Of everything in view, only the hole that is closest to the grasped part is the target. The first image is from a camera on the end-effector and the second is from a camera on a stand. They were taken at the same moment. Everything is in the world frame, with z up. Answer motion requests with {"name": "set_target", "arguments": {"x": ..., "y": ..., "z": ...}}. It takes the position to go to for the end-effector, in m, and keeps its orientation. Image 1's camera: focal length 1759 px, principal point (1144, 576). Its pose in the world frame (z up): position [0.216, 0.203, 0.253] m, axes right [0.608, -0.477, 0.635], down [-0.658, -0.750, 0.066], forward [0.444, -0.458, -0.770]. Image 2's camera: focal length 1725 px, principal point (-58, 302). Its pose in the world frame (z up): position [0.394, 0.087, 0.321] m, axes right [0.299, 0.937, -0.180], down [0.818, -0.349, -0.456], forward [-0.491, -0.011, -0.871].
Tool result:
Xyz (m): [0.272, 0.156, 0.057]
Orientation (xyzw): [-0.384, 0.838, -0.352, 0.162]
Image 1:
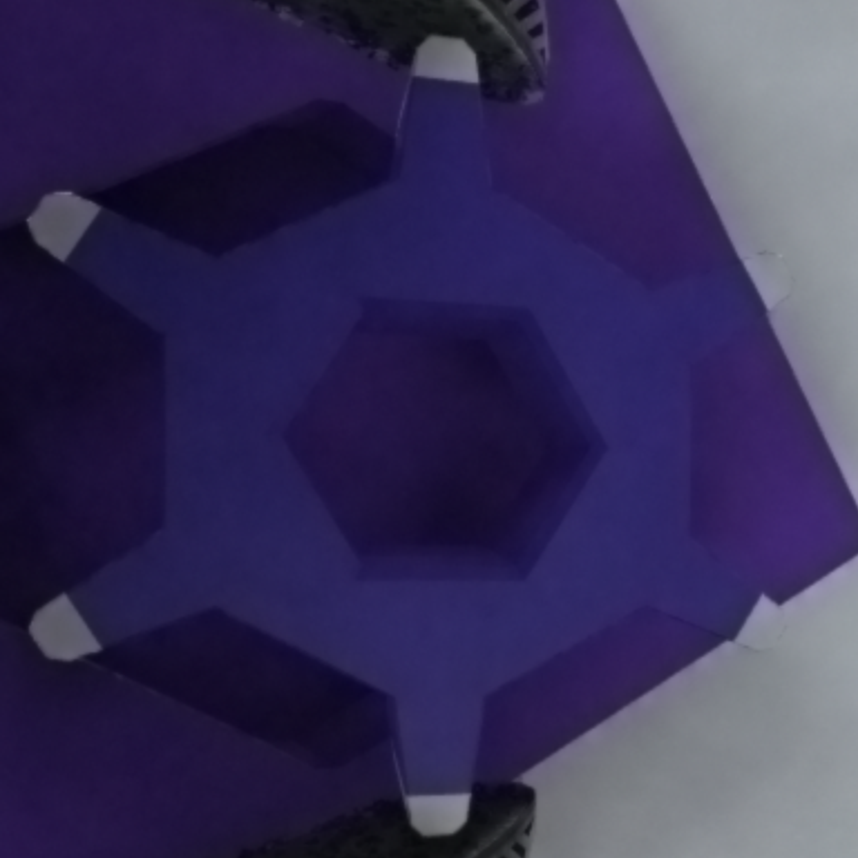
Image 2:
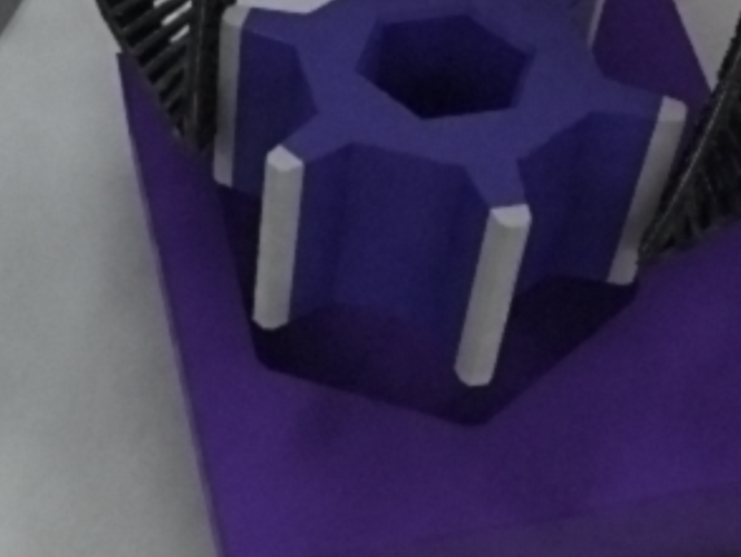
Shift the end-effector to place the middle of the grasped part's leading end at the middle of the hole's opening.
{"name": "set_target", "arguments": {"x": 0.268, "y": 0.160, "z": 0.043}}
